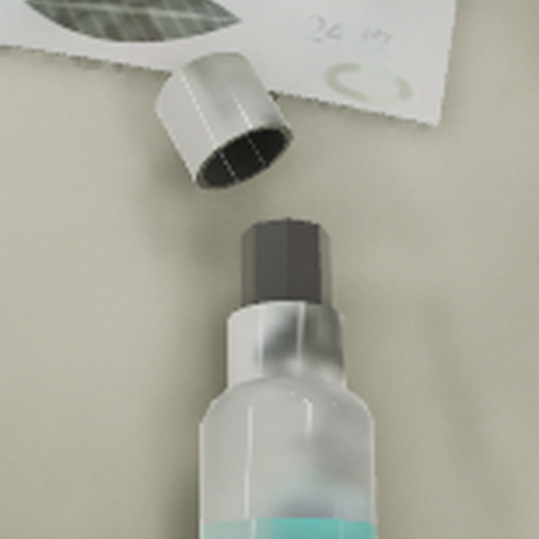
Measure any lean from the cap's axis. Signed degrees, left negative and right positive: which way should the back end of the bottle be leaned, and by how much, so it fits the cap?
+26.5°

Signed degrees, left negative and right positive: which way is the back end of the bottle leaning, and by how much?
-26.5°

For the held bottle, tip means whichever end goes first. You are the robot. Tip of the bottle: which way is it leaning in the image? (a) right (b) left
a
